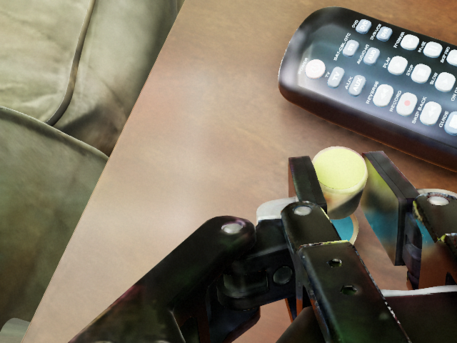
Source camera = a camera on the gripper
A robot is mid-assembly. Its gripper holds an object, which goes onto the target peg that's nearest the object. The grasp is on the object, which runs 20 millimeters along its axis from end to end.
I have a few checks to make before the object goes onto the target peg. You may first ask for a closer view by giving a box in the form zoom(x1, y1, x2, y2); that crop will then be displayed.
zoom(260, 130, 380, 250)
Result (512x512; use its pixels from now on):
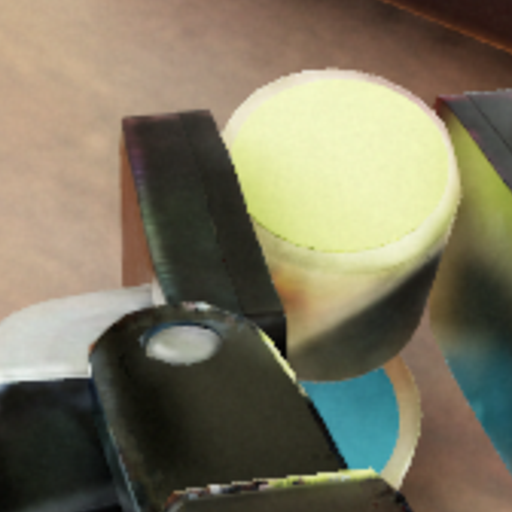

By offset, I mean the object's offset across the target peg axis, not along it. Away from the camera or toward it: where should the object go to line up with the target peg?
Toward it

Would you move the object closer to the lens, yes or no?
Yes

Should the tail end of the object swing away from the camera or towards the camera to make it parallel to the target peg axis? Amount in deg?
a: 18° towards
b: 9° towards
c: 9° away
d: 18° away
b

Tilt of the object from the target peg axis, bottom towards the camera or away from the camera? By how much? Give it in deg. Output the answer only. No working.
Towards, 9°

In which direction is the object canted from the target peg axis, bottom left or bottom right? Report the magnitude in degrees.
0°

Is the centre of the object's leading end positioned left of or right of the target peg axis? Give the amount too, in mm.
Left, 2.5 mm

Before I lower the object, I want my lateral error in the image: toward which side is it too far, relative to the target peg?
The left.

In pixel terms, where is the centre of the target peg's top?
[315, 404]

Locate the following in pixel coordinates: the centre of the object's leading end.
[310, 288]

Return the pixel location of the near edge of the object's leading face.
[288, 383]

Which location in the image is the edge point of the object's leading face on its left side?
[201, 262]

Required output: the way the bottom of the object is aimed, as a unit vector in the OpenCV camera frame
[0.06, 0.54, 0.84]

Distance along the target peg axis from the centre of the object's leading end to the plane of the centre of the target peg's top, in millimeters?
9.8 mm

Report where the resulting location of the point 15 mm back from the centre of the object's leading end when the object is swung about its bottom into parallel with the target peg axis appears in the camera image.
[326, 218]

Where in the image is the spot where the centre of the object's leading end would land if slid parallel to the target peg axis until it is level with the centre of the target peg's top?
[302, 329]
